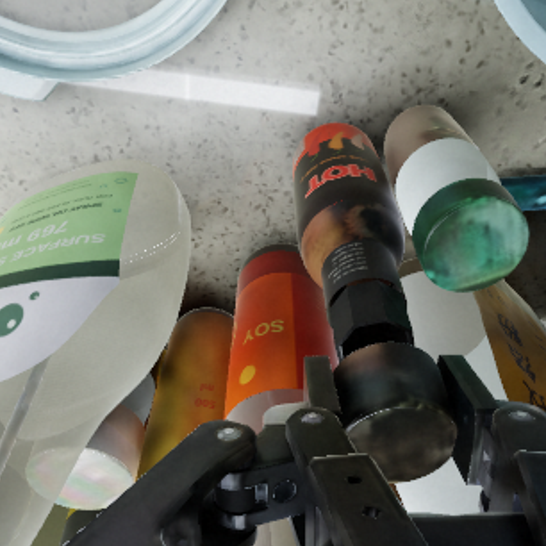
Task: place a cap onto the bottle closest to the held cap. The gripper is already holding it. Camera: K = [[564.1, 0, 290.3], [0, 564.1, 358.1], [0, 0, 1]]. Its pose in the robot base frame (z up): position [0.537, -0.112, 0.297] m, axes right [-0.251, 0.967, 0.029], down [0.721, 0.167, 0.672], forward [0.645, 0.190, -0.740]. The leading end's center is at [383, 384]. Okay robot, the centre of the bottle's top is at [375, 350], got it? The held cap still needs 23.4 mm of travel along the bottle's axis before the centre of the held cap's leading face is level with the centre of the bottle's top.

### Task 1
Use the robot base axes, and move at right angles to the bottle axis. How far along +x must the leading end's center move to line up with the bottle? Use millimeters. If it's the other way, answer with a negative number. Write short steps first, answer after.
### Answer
Move right ≈ -0.2 mm, along [-0.49, 0.87, 0.00]
Move to the far side ≈ 6.9 mm, along [0.87, 0.49, 0.00]
x: -0.2 × -0.49 + 6.9 × 0.87 = 6.1 mm
Answer: 6.1
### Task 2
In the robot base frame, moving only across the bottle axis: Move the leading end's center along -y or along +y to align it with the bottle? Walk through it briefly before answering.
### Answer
Move right ≈ -0.2 mm, along [-0.49, 0.87, 0.00]
Move to the far side ≈ 6.9 mm, along [0.87, 0.49, 0.00]
y: -0.2 × 0.87 + 6.9 × 0.49 = 3.2 mm
Answer: +y
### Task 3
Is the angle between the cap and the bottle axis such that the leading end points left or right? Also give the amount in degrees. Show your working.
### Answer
Leading end at [383, 384]
20 mm back along its center line: [394, 434]
If it were straight, that would be at [394, 435]
The difference has a component of 0.2 px left
At about 3.67 px/mm, that's 0.2 / 3.67 = 0.1 mm
Its rear end leans asin(0.1 / 20) = 0° that way
Answer: 0°
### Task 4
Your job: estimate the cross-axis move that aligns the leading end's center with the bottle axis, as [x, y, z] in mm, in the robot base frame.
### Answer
[6.1, 3.2, 0.0]
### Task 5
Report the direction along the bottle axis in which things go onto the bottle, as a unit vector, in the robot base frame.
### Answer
[0.00, 0.00, -1.00]
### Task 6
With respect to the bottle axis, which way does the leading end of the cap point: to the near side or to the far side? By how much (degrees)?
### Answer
2° to the far side
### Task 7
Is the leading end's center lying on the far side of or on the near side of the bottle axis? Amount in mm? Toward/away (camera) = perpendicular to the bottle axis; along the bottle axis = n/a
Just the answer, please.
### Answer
6.9 mm to the near side
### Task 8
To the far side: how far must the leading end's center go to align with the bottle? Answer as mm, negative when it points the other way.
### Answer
6.9
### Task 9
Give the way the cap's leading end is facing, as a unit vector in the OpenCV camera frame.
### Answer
[-0.02, -0.65, 0.76]
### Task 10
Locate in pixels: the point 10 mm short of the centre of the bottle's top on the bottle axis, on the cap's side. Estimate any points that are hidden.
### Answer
[380, 370]
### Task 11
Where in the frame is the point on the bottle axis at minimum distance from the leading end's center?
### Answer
[386, 400]
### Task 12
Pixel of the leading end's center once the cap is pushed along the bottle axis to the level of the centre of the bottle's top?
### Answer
[373, 335]
